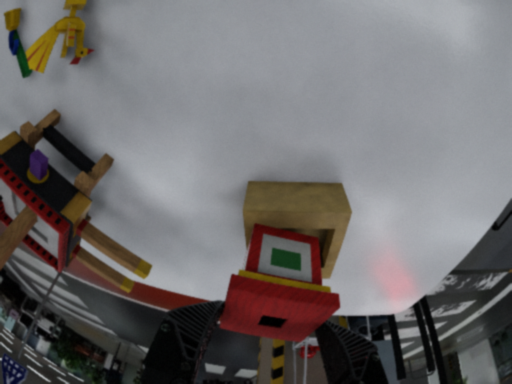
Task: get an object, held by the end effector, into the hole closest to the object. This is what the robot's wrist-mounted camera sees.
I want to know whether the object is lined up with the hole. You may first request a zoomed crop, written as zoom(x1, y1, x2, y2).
zoom(170, 180, 370, 380)
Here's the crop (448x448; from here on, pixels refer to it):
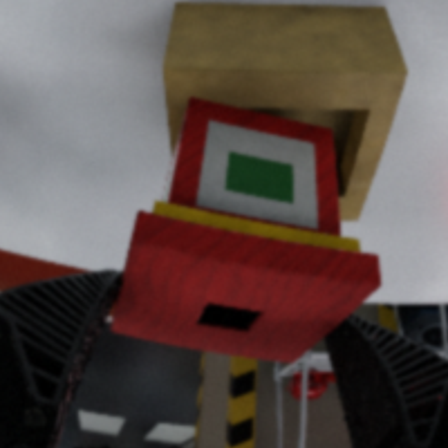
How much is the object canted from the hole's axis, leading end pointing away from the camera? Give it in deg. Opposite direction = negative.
+2
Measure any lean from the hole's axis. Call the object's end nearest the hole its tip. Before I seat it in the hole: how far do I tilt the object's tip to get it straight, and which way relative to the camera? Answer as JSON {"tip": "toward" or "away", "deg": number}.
{"tip": "toward", "deg": 2}
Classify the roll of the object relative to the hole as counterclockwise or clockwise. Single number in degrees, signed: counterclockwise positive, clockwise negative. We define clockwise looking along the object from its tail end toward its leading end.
-14
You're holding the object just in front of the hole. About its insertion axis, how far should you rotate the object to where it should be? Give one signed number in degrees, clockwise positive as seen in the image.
-14°
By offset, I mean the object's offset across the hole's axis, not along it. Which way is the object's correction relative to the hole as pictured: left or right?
Right
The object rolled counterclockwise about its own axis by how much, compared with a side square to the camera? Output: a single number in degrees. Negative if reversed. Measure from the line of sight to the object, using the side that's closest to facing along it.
-13
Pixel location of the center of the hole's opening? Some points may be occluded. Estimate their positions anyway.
[288, 157]
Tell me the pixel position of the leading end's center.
[243, 159]
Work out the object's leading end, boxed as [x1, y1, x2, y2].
[164, 95, 333, 209]
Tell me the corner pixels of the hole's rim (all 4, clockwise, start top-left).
[217, 107], [370, 109], [344, 196], [218, 195]
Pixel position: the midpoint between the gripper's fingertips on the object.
[230, 263]
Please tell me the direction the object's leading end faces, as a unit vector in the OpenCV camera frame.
[0.13, -0.56, 0.82]
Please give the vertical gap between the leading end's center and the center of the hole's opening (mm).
2 mm
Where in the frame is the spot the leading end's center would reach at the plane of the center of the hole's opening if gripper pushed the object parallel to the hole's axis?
[243, 154]
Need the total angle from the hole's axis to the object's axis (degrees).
3°
